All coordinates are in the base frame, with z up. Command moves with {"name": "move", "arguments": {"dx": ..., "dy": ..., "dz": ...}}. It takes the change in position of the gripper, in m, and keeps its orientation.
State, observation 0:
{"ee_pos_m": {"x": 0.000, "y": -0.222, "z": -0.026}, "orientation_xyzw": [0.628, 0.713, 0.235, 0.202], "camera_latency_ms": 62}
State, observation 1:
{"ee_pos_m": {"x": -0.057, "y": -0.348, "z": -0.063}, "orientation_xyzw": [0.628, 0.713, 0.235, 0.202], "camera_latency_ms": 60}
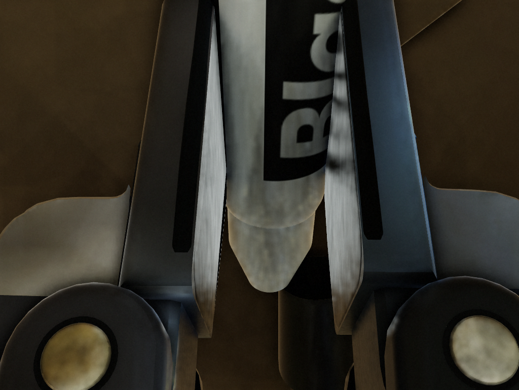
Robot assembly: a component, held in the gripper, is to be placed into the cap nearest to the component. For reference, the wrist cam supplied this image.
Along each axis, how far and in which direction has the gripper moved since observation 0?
{"x": -0.057, "y": -0.126, "z": -0.037}
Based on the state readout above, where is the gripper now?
{"x": -0.057, "y": -0.348, "z": -0.063}
